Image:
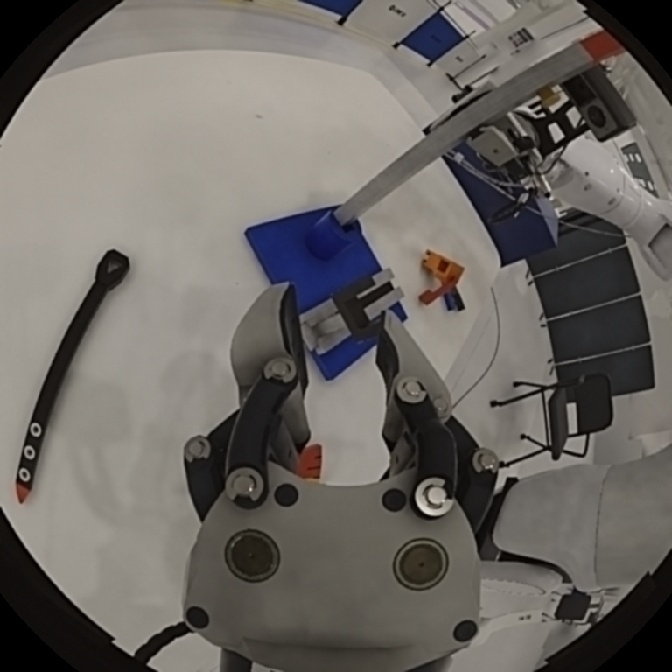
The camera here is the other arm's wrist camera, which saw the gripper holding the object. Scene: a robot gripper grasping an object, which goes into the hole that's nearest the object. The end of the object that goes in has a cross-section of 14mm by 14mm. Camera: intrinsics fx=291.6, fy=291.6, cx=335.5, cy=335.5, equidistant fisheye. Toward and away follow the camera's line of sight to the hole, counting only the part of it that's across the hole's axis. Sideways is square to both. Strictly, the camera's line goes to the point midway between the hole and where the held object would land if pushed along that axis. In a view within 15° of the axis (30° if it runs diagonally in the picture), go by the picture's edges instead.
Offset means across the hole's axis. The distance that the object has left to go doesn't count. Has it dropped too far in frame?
No
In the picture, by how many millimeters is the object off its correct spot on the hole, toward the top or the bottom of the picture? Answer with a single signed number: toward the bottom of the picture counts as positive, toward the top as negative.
-6.1 mm
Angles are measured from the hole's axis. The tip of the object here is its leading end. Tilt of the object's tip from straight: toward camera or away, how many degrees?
Toward, 2°
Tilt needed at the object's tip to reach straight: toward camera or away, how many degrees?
Away, 2°
